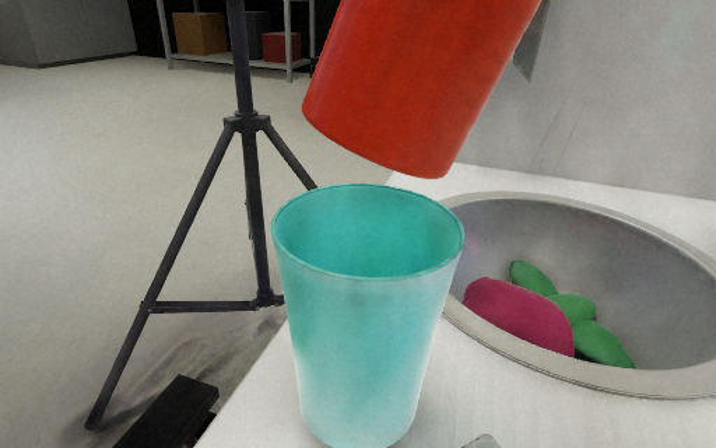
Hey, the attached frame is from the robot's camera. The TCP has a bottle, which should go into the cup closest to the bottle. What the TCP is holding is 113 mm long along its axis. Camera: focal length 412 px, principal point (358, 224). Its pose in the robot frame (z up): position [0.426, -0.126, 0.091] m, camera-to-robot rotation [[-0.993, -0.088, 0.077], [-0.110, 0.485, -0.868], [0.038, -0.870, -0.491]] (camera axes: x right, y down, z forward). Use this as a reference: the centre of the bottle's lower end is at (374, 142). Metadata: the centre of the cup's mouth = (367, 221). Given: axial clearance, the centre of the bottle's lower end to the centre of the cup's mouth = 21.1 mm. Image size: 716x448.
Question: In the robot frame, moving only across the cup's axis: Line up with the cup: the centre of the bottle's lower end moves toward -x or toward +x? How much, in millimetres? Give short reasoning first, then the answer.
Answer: Move to the right ≈ -0.4 mm, along [-1.00, -0.06, 0.00]
Move away from the viewer ≈ 0.7 mm, along [0.06, -1.00, 0.00]
x: -0.4 × -1.0 + 0.7 × 0.06 = 0.4 mm
So: +x, 0.4 mm

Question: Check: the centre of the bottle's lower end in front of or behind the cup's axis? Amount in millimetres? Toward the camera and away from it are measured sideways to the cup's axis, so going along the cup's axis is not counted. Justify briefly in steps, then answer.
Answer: Lower end at (374, 142), cup at (367, 221)
Gap along the axis ≈ 21.1 mm
Pushed straight in, it lands at (369, 223)
Its miss has a component of 1.4 px toward the viewer
Scale that way ≈ 1.93 px/mm
Offset = 1.4 / 1.93 = 0.7 mm
So: in front, 0.7 mm

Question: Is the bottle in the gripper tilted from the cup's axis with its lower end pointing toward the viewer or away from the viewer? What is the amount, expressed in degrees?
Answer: toward, 4°

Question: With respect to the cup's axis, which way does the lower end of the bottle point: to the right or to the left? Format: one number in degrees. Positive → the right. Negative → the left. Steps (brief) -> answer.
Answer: Lower end at (374, 142)
20 mm back along its center line: (414, 54)
If it were straight, that would be at (379, 46)
The difference has a component of 35.3 px to the right
At about 4.89 px/mm, that's 35.3 / 4.89 = 7.2 mm
Its top leans asin(7.2 / 20) = 21° that way, so its lower end points to the left
So: -21

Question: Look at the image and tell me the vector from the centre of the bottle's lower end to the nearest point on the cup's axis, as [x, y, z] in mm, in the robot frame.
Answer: [0.4, -0.7, 0.0]

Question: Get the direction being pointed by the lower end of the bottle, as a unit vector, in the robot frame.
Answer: [0.36, 0.09, -0.93]
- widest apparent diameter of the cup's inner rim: 186 px
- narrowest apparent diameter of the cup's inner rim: 91 px
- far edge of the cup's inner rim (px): (370, 184)
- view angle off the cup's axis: 61°
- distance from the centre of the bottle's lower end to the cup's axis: 0.8 mm
